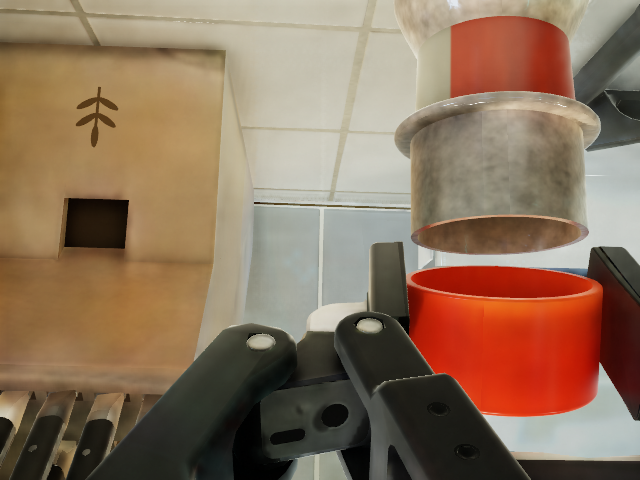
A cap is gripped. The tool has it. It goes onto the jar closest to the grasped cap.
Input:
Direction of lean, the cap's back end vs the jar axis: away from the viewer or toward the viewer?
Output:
Away
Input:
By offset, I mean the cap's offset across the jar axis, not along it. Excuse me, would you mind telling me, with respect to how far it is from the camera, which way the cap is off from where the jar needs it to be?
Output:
Too far from the camera
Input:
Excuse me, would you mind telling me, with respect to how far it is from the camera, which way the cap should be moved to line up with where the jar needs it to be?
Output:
Nearer the camera
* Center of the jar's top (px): [497, 237]
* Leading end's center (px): [499, 280]
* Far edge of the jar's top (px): [498, 255]
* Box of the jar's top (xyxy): [410, 214, 588, 255]
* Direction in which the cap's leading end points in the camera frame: [0.00, -0.99, -0.12]
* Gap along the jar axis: 9 mm
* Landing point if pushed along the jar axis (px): [497, 240]
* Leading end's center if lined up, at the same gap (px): [498, 277]
